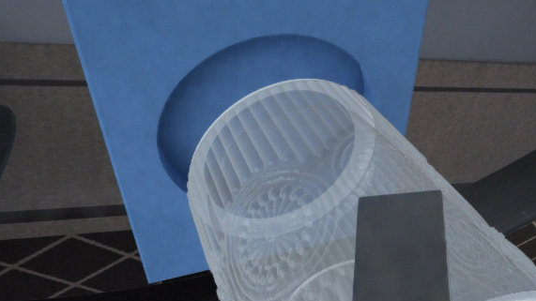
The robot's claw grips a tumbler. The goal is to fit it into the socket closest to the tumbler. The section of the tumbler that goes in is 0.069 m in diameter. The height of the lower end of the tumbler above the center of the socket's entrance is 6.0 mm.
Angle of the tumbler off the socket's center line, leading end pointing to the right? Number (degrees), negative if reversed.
-7
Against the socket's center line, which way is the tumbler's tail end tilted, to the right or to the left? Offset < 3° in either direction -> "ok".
Right
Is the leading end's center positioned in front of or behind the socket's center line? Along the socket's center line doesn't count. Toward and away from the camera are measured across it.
Behind
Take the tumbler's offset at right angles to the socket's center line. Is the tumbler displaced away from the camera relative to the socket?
Yes
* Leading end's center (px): [282, 158]
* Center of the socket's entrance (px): [271, 132]
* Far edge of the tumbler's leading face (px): [305, 214]
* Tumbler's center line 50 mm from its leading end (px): [348, 265]
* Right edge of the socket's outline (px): [373, 92]
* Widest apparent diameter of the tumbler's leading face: 191 px
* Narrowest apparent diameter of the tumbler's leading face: 135 px
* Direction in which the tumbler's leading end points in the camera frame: [-0.45, -0.66, 0.61]
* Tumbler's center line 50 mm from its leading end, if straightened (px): [330, 274]
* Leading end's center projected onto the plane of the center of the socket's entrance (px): [278, 147]
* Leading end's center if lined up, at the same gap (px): [276, 144]
